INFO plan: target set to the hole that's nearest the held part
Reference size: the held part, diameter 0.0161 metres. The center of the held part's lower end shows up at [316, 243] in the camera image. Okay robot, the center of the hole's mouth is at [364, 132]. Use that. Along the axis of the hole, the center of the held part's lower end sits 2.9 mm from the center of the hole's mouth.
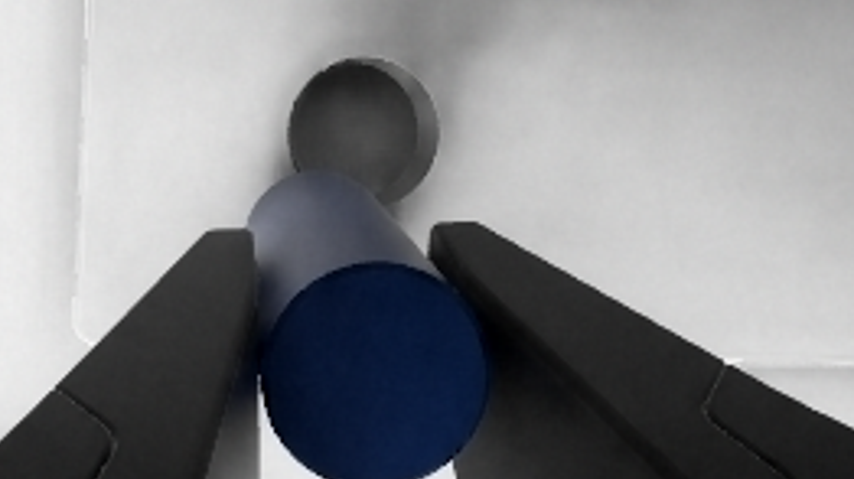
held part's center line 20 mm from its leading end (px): [335, 283]
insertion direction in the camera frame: [-0.06, 0.03, 1.00]
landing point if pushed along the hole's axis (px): [314, 240]
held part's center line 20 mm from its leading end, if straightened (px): [335, 266]
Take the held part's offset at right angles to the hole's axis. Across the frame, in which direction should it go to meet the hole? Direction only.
right
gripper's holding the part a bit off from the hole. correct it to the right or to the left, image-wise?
to the right
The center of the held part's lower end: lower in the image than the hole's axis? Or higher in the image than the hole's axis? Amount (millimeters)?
12.0 mm lower
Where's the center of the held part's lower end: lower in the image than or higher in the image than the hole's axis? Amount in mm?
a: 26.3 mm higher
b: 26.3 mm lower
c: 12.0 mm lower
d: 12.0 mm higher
c
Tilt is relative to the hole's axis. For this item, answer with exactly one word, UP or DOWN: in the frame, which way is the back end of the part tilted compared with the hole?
DOWN
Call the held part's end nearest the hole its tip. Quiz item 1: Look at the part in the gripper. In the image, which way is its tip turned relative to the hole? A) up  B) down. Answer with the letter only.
A
